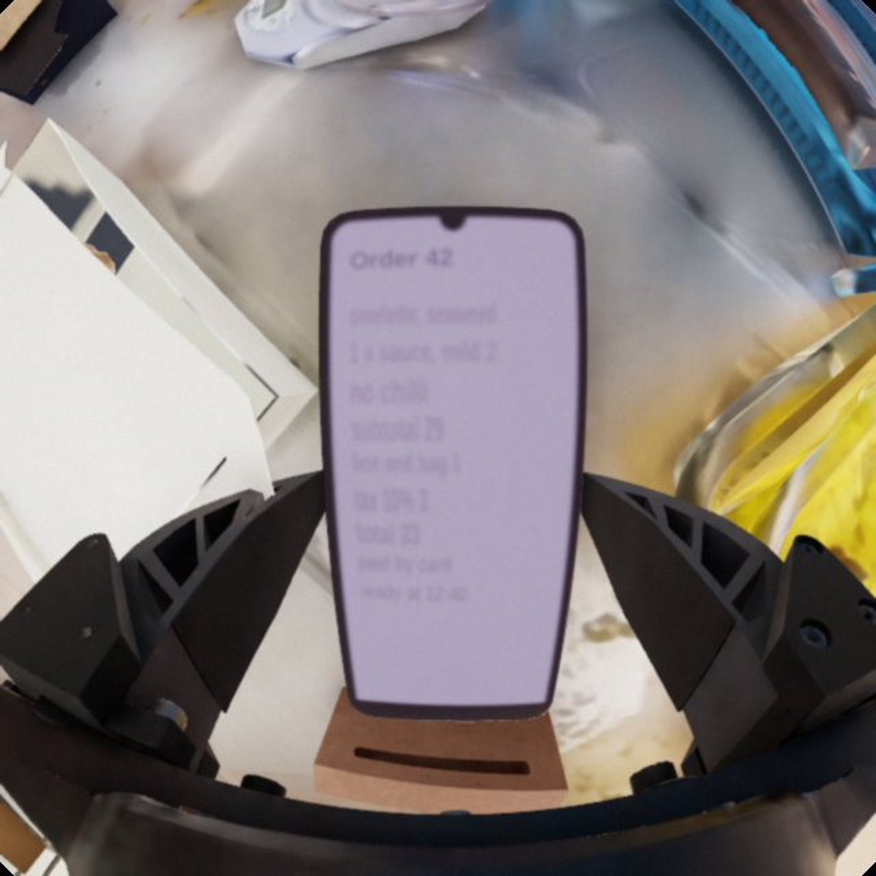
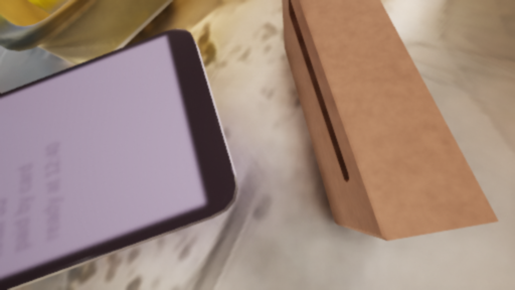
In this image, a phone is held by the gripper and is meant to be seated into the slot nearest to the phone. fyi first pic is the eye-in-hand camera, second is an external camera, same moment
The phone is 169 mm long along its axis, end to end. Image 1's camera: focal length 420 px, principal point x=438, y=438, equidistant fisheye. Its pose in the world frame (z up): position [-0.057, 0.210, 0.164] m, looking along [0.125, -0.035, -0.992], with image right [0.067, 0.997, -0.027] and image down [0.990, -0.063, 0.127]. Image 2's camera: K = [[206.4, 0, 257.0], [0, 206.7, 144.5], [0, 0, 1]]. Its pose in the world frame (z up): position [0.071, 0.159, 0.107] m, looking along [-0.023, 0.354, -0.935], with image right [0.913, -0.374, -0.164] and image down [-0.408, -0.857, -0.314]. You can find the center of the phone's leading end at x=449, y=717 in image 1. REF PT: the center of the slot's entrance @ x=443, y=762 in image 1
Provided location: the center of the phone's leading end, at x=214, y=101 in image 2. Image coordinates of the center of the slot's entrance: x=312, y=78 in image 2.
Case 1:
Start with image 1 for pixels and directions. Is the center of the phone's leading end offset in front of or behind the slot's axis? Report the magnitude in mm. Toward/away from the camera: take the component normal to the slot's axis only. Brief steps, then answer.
Image 1: leading end at x=449, y=717, slot at x=443, y=762
Image 2: leading end at x=214, y=101, slot at x=312, y=78
Let g be the gap along the axis, d the offset away from image 1's camera, and s the offset to the right in image 1
s ≈ -1.9 mm
In image 1 it looks 18.1 mm out along the axis: 0.63 g + 0.78 d + 0.01 s = 18.1
In image 2 it looks 33.6 mm out along the axis: 0.98 g + 0.2 d + 0.09 s = 33.6
Solving: g = 35.6 mm, d = -5.5 mm
=> in front, 5.5 mm
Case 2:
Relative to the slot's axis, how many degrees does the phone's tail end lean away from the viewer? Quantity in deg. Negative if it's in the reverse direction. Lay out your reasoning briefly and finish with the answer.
If it were straight, the phone would be seen about 45° from end-on
It's seen about 43° from end-on
Its tail end leans 45 - 43 = 2° toward the viewer, so its leading end points away from the viewer
=> -2
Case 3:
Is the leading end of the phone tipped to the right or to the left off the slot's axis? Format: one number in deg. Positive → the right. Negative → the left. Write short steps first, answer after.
Leading end at x=449, y=717
50 mm back along its center line: x=451, y=609
If it were straight, that would be at x=473, y=609
The difference has a component of 21.5 px to the left
At about 3.17 px/mm, that's 21.5 / 3.17 = 6.8 mm
Its tail end leans asin(6.8 / 50) = 8° that way, so its leading end points to the right
=> 8
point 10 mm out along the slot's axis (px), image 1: x=446, y=749
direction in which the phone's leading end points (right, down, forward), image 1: [0.00, 0.99, 0.15]
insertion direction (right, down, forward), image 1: [-0.14, 0.98, 0.13]
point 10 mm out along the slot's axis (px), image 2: x=285, y=85
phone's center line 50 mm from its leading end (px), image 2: x=82, y=150
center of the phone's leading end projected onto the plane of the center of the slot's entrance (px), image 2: x=316, y=74
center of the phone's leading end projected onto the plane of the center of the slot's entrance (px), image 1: x=436, y=771
